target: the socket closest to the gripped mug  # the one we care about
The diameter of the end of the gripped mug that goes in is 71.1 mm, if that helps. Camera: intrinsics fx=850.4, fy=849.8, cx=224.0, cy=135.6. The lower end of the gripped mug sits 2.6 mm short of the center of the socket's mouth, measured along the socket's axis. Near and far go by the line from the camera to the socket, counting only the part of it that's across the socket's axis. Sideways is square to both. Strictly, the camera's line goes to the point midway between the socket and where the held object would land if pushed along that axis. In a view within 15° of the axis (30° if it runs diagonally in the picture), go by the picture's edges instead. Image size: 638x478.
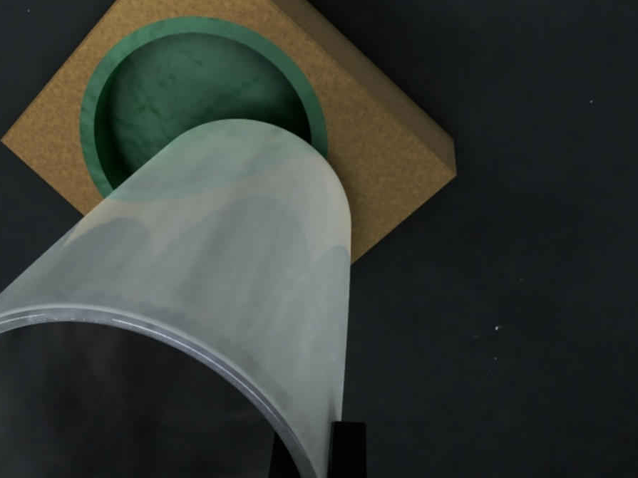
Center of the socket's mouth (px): [199, 142]
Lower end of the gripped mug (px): [244, 218]
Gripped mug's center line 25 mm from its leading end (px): [227, 253]
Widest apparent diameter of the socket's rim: 223 px
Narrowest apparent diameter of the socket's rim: 203 px
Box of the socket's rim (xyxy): [94, 32, 311, 242]
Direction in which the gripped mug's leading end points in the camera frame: [0.22, -0.33, 0.92]
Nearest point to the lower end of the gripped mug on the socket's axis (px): [197, 144]
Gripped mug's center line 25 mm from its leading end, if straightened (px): [228, 253]
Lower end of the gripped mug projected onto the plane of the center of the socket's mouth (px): [245, 215]

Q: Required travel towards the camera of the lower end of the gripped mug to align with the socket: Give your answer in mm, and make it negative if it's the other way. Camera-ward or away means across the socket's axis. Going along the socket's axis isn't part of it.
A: 15

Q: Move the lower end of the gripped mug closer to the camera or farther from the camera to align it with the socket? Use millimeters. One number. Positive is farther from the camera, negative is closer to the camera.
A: -15

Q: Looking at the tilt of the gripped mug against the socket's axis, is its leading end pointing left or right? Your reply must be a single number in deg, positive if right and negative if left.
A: 1
